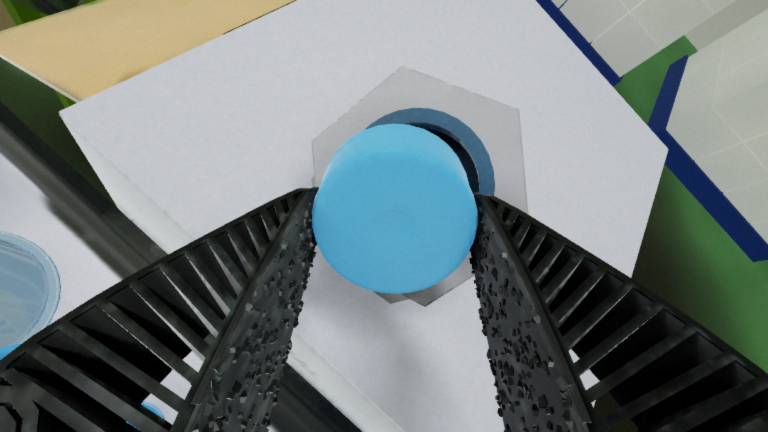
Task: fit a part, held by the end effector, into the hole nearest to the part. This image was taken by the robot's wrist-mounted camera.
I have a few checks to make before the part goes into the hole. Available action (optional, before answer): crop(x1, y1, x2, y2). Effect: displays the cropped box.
crop(260, 80, 550, 370)
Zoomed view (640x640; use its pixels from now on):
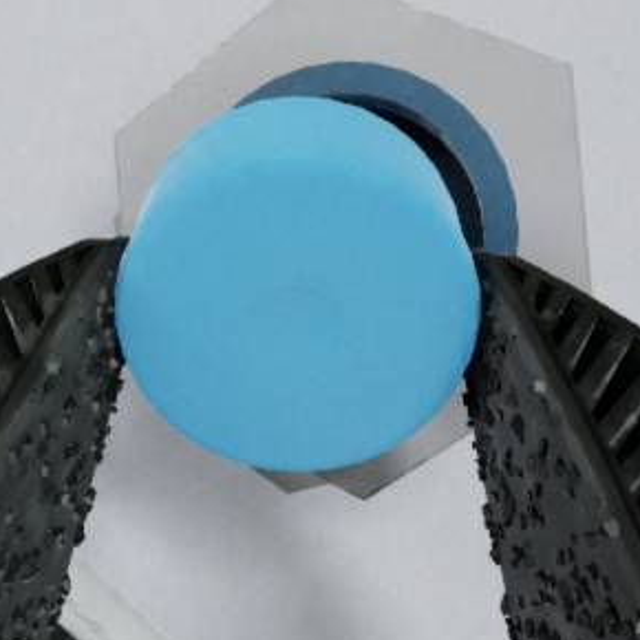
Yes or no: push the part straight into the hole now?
No. Swing the part's rear end 11° left and 24° up in the image, pivoting on its leading end. Shift the part 3 mm up in the image. Then guide it straight in.
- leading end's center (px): (297, 257)
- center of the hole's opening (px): (338, 236)
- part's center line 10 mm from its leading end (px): (296, 300)
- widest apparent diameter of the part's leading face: 320 px
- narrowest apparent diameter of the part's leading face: 292 px
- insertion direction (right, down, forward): [0.24, -0.05, 0.97]
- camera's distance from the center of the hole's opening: 10.9 cm
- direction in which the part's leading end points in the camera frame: [0.03, -0.46, 0.89]
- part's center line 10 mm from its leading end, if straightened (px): (274, 256)
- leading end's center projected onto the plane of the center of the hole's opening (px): (337, 258)
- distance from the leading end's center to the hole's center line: 3 mm
